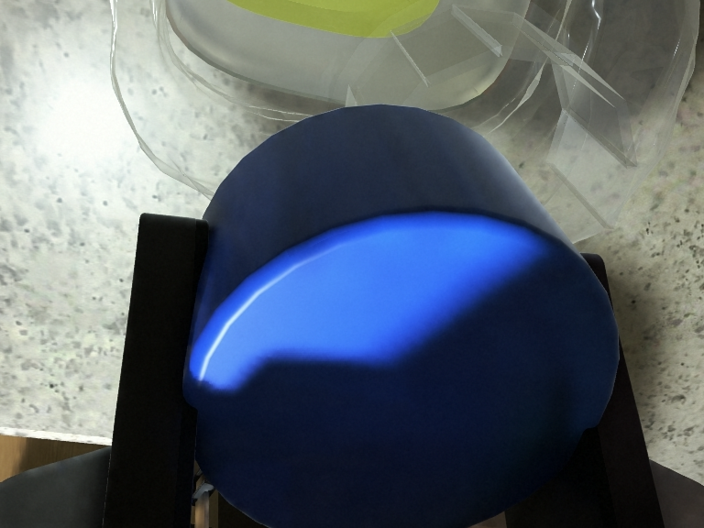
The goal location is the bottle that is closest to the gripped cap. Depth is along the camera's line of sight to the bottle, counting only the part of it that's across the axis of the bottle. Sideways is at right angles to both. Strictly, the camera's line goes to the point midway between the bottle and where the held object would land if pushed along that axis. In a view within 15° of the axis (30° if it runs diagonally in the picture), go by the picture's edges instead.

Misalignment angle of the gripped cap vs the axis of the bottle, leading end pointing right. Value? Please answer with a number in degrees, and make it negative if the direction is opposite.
0

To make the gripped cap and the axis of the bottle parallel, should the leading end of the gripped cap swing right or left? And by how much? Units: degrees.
0°

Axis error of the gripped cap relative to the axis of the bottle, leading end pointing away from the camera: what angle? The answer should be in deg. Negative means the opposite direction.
-1

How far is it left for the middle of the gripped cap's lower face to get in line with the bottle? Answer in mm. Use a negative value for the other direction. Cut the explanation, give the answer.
-19.3

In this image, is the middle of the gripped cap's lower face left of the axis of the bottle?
yes
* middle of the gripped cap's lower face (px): (366, 263)
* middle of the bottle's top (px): (500, 188)
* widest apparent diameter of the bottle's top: 290 px
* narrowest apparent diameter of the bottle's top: 239 px
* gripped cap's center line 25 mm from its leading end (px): (409, 402)
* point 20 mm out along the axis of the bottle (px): (558, 270)
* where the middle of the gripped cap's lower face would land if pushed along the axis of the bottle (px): (360, 241)
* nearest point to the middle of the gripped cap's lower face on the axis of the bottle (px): (513, 206)
